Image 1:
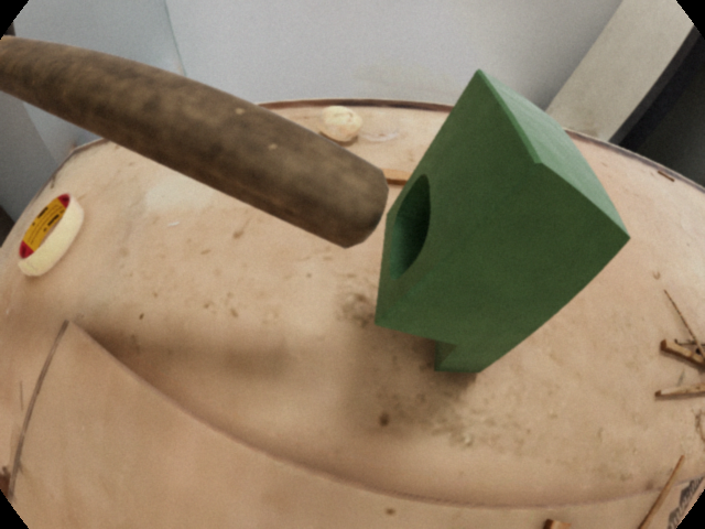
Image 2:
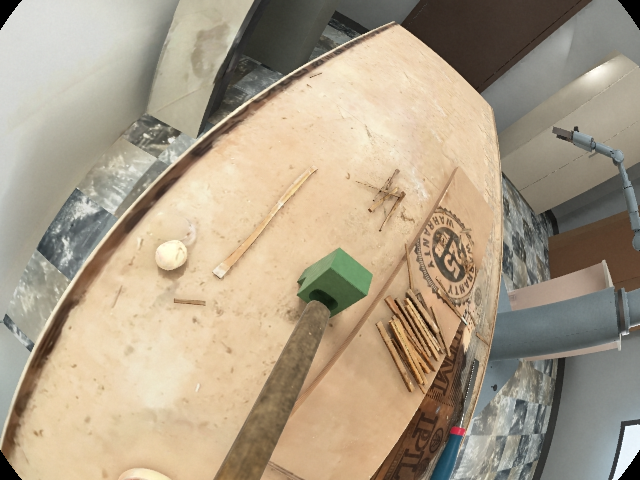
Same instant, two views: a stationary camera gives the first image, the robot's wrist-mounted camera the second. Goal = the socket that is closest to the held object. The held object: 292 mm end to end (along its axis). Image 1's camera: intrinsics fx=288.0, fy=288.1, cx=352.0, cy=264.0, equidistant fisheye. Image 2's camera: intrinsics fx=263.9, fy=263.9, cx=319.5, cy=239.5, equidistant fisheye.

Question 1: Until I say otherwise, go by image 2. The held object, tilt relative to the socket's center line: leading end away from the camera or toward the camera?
Away
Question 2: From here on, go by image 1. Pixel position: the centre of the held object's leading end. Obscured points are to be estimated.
(374, 213)
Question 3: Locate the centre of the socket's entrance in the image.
(408, 225)
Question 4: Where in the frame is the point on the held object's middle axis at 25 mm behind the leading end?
(290, 170)
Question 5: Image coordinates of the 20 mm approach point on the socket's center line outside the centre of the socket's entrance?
(340, 200)
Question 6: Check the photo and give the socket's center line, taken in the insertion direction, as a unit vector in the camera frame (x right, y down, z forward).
[0.94, 0.30, 0.18]
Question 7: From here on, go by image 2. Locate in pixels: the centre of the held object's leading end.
(319, 307)
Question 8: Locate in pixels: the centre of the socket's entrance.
(323, 300)
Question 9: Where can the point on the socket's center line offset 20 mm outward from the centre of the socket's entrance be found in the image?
(316, 315)
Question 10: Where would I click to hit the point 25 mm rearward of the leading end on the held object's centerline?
(311, 325)
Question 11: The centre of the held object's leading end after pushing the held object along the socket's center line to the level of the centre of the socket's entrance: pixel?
(322, 300)
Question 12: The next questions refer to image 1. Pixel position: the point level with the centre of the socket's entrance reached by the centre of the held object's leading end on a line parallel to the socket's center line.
(407, 225)
